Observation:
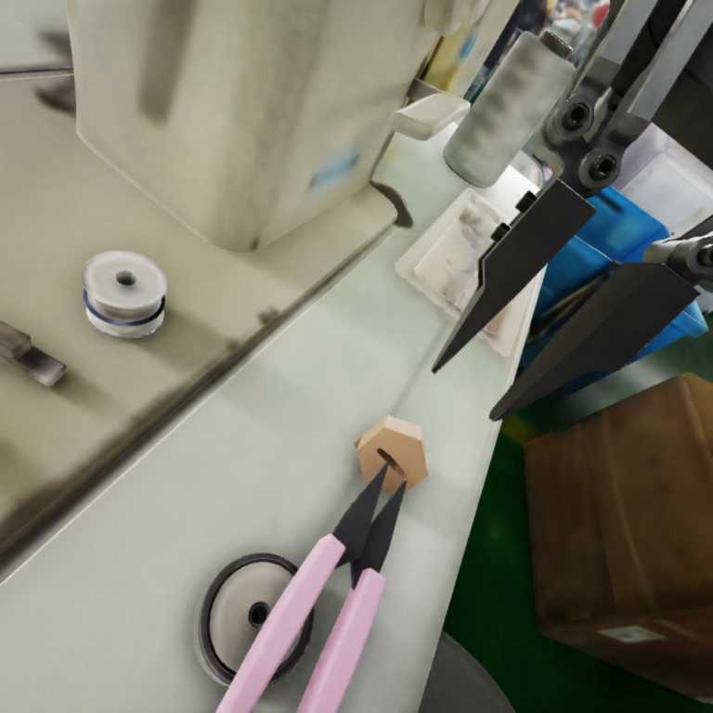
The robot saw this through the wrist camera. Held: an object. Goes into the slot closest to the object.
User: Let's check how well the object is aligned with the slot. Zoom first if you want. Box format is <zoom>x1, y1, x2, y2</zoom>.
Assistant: <zoom>270, 400, 500, 630</zoom>
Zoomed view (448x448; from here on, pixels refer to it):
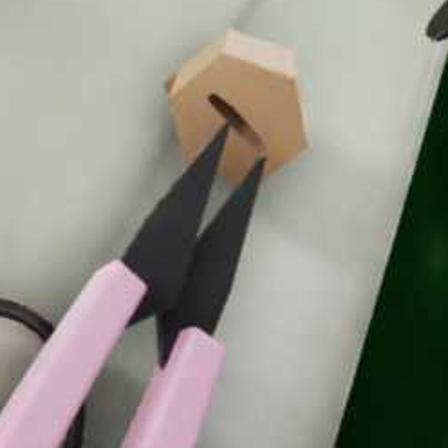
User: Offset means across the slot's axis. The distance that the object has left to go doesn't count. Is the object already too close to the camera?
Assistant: No
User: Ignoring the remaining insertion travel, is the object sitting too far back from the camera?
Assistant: Yes.
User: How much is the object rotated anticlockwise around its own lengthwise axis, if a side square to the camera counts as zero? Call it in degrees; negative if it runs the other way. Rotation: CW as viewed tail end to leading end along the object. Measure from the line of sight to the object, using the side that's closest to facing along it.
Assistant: -26.3
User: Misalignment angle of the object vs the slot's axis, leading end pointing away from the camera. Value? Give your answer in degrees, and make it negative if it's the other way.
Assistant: -27.6
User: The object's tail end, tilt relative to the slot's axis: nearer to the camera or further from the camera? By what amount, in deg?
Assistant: Further, 27.6 deg
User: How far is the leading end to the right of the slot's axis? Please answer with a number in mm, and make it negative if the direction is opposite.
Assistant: 2.0
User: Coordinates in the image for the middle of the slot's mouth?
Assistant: (237, 122)
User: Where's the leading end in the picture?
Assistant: (246, 138)
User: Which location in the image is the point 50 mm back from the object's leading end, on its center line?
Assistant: (107, 413)
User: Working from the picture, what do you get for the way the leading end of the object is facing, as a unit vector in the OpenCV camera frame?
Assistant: [0.45, -0.55, 0.71]
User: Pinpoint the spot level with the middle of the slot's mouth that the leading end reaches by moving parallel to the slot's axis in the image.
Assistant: (247, 130)
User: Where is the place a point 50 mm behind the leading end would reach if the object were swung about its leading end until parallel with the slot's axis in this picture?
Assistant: (221, 327)
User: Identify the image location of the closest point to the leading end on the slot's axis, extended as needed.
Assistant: (236, 130)
